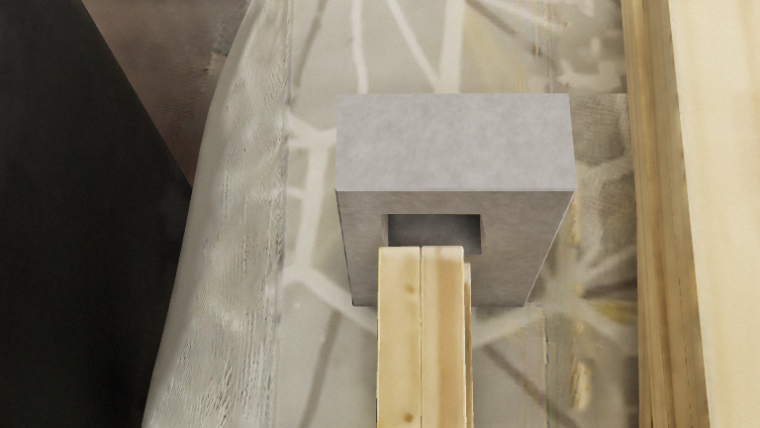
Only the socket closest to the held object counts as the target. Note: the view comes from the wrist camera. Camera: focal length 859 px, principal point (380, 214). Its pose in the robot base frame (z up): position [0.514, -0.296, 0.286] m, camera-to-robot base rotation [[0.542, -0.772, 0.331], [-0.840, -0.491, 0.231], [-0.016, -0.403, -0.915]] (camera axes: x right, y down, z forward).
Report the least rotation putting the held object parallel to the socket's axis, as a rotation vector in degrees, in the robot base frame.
[-1, 1, 0]

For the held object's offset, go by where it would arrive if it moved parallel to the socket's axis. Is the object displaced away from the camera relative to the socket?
Yes

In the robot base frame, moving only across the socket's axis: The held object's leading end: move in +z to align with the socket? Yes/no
Yes

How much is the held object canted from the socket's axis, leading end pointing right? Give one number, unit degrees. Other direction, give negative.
0.4

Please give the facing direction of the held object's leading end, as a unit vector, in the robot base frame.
[0.85, 0.53, 0.02]

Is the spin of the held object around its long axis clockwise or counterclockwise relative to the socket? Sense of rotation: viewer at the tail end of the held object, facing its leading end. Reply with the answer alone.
Counterclockwise

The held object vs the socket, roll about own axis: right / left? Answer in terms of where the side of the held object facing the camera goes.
Left
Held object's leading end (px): (425, 260)
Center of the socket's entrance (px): (433, 235)
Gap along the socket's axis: 2.7 mm
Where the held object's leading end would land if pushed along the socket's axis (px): (425, 252)
